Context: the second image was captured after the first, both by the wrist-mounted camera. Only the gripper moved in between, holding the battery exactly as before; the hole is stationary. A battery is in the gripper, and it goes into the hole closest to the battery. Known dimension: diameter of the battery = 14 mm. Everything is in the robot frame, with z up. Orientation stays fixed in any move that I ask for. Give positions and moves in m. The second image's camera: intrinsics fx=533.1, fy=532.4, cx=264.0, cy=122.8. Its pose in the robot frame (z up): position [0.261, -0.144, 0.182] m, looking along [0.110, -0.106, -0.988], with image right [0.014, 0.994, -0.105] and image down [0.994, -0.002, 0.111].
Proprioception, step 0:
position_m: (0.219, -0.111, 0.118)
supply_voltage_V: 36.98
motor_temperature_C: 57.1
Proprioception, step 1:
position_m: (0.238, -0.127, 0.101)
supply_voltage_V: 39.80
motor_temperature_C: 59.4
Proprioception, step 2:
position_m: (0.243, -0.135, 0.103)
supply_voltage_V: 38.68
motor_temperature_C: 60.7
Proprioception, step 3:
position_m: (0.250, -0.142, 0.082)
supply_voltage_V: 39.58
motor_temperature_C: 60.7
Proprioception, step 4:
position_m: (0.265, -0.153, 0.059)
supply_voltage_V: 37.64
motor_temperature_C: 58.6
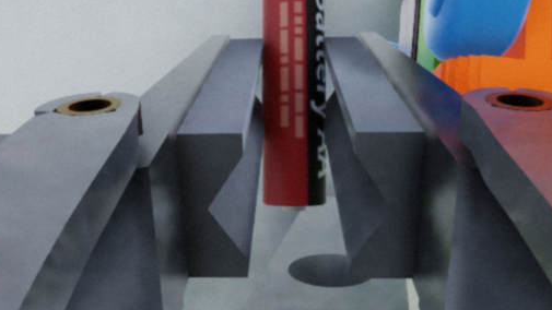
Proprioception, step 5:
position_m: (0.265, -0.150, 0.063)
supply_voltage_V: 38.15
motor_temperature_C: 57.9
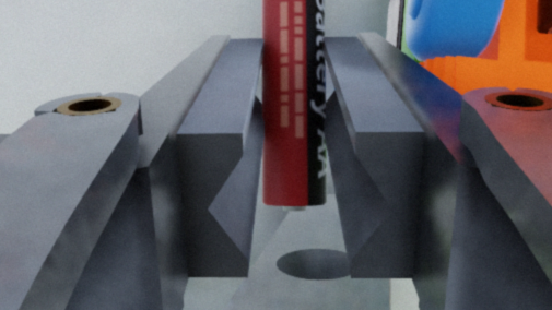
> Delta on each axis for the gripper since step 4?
(0.000, 0.003, 0.004)

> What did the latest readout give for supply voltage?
38.15 V

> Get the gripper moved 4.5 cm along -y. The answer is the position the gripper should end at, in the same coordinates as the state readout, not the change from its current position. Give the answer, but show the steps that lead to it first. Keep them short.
Now at (0.265, -0.150, 0.063)
Move by (0.000, -0.045, 0.000)
x: 0.265 + 0.000 = 0.265
y: -0.150 - 0.045 = -0.195
z: 0.063 + 0.000 = 0.063
Final answer: (0.265, -0.195, 0.063)

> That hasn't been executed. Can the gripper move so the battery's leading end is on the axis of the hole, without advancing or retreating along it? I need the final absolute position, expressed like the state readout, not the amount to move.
(0.265, -0.145, 0.060)
